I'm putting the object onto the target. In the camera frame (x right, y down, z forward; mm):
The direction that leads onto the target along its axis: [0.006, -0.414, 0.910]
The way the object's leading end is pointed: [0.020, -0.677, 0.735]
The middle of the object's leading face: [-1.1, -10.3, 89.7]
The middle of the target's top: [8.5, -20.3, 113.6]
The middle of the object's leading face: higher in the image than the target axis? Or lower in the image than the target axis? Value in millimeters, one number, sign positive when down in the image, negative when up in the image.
-0.8

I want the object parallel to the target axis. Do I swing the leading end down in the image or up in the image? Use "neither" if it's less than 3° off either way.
Down

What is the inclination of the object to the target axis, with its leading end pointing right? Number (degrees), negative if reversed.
0.9

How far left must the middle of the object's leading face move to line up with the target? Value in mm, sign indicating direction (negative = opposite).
-9.5
